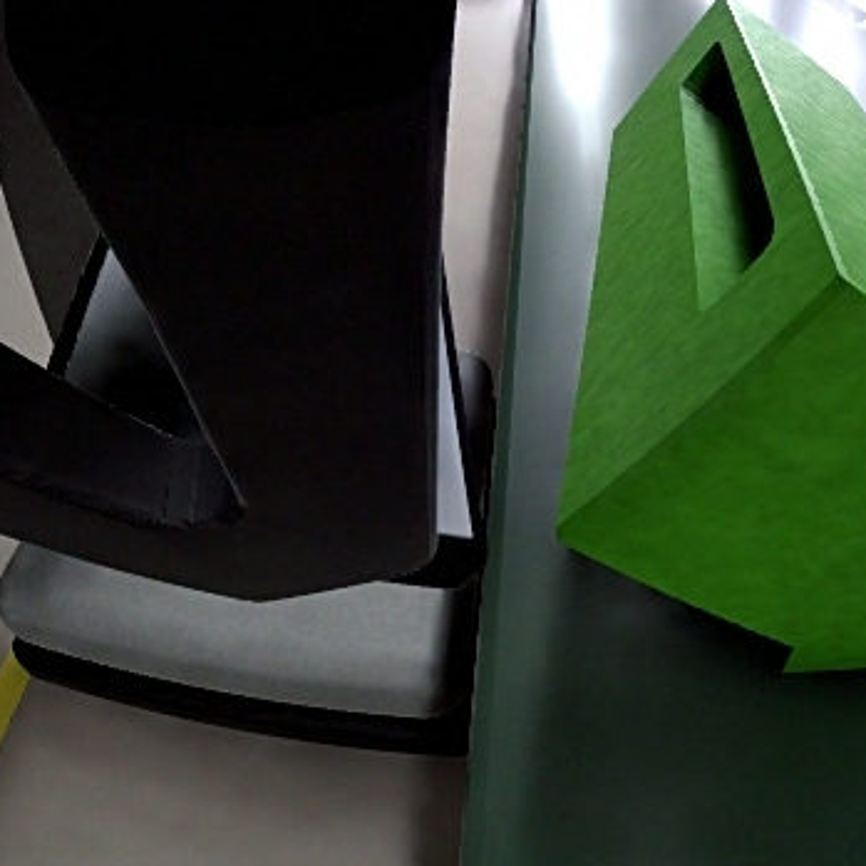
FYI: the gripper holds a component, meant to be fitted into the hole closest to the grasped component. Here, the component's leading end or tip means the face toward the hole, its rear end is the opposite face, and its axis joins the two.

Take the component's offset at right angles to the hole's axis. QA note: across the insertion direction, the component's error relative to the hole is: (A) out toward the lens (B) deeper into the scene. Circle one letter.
A

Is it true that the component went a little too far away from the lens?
No

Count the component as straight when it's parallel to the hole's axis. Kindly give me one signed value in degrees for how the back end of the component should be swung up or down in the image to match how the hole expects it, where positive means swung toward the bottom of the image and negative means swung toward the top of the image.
-13.5°

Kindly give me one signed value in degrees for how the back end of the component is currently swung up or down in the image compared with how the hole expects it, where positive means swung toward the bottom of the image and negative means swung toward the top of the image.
+13.5°

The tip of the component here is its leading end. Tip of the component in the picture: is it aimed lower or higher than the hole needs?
higher

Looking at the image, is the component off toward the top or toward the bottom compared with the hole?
It's off toward the bottom of the image.

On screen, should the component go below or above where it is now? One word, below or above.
above

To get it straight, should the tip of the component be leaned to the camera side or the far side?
Lean it 16.4° to the camera side.
